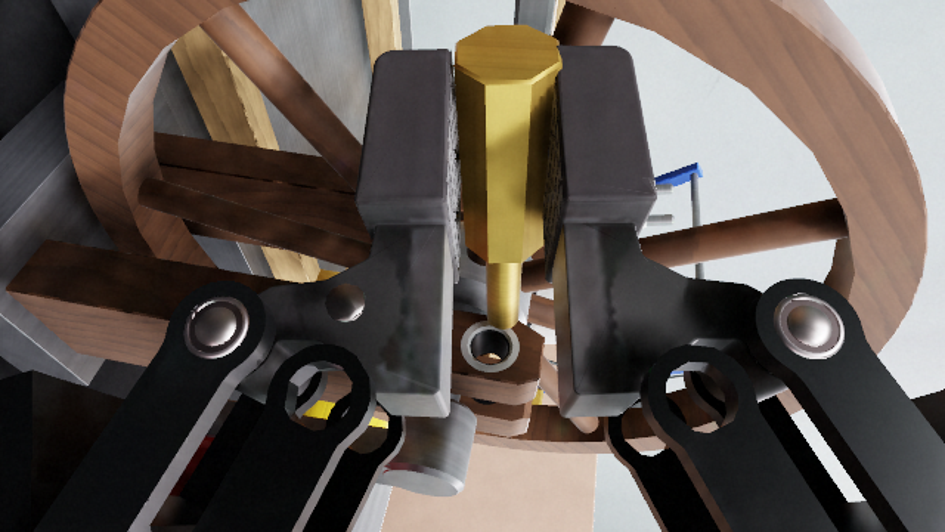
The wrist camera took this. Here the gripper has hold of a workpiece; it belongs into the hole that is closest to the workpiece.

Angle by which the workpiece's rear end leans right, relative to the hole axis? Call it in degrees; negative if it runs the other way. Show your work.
Leading end at (502, 319)
30 mm back along its center line: (505, 177)
If it were straight, that would be at (510, 181)
The difference has a component of 5.8 px left
At about 8.64 px/mm, that's 5.8 / 8.64 = 0.7 mm
Its rear end leans asin(0.7 / 30) = 1° that way, so its leading end points right
Final answer: -1

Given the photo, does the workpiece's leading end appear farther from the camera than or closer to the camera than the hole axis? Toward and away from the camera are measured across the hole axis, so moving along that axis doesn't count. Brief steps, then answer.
Leading end at (502, 319), hole at (490, 346)
Gap along the axis ≈ 0.4 mm
Pushed straight in, it lands at (502, 320)
Its miss has a component of 26.3 px farther from the camera
Scale that way ≈ 5.57 px/mm
Offset = 26.3 / 5.57 = 4.7 mm
Final answer: farther

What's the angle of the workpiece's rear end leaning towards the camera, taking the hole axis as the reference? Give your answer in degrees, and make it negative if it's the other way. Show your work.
Leading end at (502, 319)
30 mm back along its center line: (505, 177)
If it were straight, that would be at (510, 181)
The difference has a component of 3.8 px farther from the camera
At about 6.08 px/mm, that's 3.8 / 6.08 = 0.6 mm
Its rear end leans asin(0.6 / 30) = 1° that way, so its leading end points closer to the camera
Final answer: -1

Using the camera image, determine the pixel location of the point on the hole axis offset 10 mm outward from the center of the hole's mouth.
(491, 310)

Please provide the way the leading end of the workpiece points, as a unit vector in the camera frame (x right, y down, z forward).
[0.03, 0.62, 0.78]

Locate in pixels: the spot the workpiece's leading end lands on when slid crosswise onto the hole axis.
(490, 344)
